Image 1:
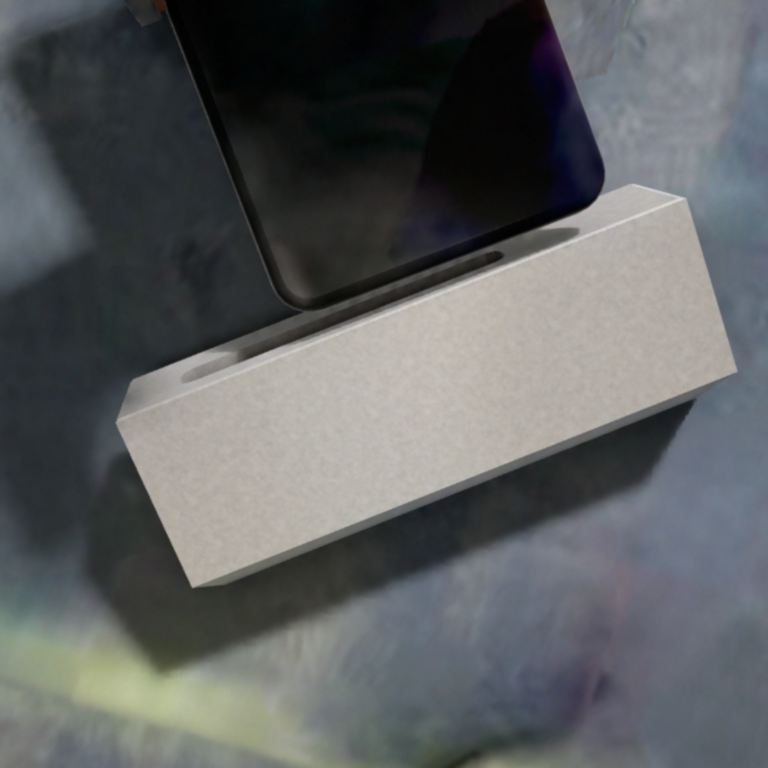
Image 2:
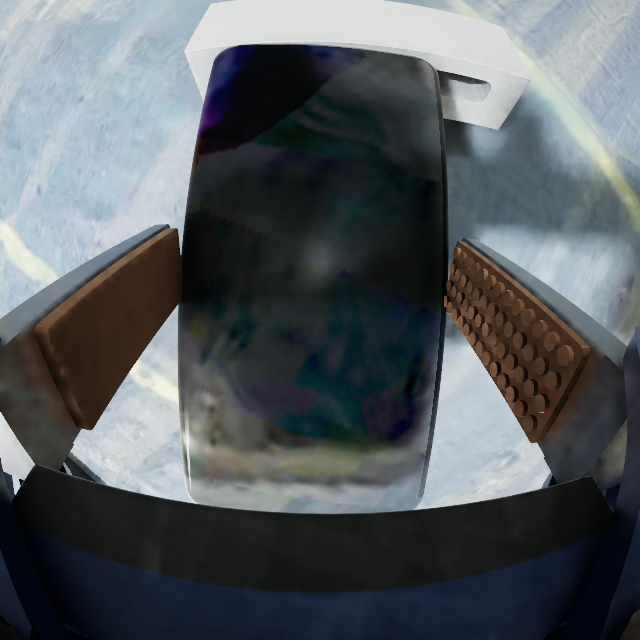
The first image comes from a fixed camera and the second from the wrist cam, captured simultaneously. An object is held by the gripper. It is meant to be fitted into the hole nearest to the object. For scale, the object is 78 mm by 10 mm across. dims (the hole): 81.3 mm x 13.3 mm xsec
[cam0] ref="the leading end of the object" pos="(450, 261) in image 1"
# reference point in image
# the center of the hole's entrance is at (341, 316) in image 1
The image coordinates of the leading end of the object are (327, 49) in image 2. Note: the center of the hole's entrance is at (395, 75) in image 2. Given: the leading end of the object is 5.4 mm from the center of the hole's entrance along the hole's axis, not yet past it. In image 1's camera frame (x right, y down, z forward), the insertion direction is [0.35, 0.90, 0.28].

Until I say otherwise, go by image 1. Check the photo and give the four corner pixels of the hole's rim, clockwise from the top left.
(181, 372), (496, 248), (508, 257), (178, 386)
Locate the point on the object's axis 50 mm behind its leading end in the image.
(370, 47)
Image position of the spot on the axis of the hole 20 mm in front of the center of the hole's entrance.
(310, 236)
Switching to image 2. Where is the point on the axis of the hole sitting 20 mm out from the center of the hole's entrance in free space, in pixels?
(400, 108)
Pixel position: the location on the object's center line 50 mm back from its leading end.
(320, 170)
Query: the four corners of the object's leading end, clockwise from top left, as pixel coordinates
(227, 42), (427, 55), (420, 69), (231, 57)
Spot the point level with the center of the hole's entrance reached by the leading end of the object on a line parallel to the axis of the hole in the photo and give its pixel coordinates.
(327, 42)
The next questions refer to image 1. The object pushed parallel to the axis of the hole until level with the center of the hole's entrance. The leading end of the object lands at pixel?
(459, 284)
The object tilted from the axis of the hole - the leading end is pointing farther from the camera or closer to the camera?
closer
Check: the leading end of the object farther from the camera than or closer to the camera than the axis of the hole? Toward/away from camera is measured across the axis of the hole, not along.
closer
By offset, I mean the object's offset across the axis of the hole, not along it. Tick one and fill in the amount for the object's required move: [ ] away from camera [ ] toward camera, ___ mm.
Away from camera, 12.6 mm
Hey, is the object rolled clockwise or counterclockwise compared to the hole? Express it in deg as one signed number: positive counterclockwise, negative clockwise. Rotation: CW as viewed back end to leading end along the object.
-2
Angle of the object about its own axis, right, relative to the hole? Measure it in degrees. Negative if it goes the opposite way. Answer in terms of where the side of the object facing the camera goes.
-2
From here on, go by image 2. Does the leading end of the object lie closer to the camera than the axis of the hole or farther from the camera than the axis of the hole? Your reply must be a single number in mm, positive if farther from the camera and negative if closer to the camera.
-18.1
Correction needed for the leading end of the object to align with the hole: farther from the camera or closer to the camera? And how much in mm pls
farther, 18.1 mm
